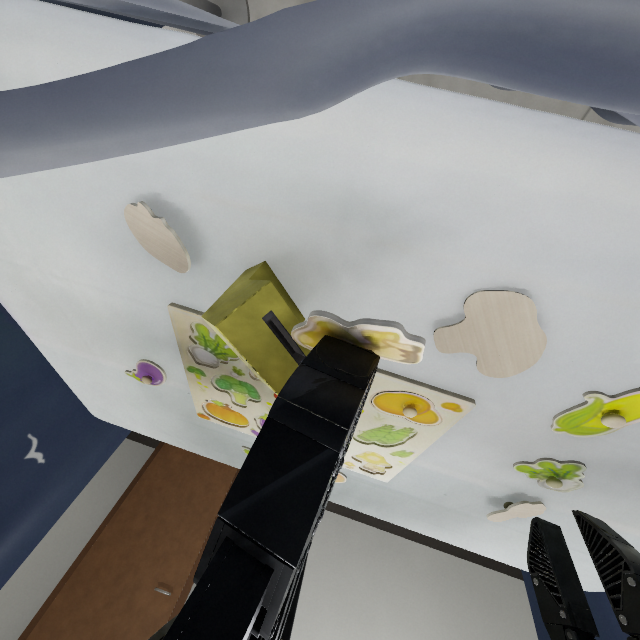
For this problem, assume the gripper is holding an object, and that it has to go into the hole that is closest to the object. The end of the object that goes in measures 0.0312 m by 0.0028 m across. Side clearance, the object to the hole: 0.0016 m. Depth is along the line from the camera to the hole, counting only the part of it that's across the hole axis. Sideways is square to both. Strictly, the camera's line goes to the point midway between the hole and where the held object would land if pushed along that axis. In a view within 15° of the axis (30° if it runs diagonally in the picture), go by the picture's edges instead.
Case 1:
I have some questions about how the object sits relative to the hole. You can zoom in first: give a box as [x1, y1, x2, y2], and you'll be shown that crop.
[190, 210, 480, 500]
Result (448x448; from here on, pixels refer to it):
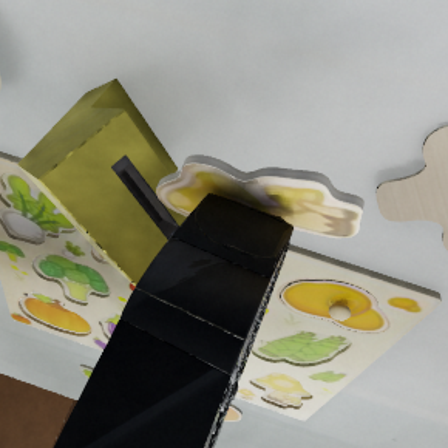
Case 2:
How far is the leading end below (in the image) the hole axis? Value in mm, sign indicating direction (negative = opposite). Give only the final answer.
-2.2
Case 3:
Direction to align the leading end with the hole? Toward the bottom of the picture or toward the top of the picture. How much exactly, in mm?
2.2 mm down
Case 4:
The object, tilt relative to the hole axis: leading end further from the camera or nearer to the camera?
nearer
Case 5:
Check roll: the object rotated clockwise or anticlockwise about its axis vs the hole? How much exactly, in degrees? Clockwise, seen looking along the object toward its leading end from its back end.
17.2° anticlockwise
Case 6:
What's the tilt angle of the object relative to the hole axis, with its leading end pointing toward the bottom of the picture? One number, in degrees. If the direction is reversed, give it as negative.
16.3
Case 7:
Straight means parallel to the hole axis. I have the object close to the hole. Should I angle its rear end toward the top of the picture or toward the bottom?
Bottom
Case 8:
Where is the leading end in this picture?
(167, 202)
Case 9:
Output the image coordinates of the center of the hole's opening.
(149, 201)
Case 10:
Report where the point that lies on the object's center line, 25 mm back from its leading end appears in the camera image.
(223, 202)
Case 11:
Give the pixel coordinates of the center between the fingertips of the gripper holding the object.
(249, 218)
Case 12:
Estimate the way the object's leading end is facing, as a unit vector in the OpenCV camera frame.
[-0.76, 0.05, 0.65]
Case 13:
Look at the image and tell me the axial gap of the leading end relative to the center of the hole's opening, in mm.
13.5
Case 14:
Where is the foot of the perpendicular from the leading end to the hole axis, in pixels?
(167, 209)
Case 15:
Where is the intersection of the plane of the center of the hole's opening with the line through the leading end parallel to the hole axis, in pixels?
(150, 195)
